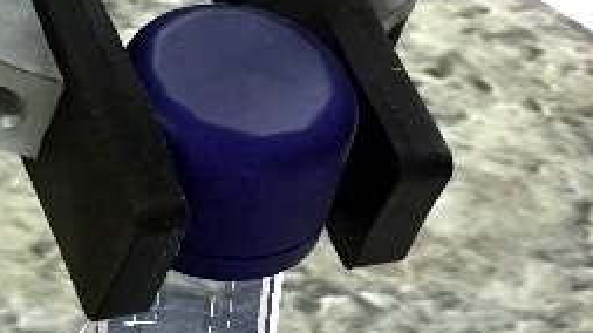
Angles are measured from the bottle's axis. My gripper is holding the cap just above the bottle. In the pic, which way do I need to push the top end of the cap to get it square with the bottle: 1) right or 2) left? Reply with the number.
2

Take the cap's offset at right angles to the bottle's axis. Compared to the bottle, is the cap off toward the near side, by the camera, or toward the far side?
Toward the far side, 1.4 mm.

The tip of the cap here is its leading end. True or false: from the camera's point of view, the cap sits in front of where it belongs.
False

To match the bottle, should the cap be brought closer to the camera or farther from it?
Closer

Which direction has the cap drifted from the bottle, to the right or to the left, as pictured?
It has drifted to the right.

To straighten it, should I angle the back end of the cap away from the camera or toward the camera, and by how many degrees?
Away from the camera, 14 degrees

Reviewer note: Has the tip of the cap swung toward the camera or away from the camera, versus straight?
The tip has swung 14° away from the camera.
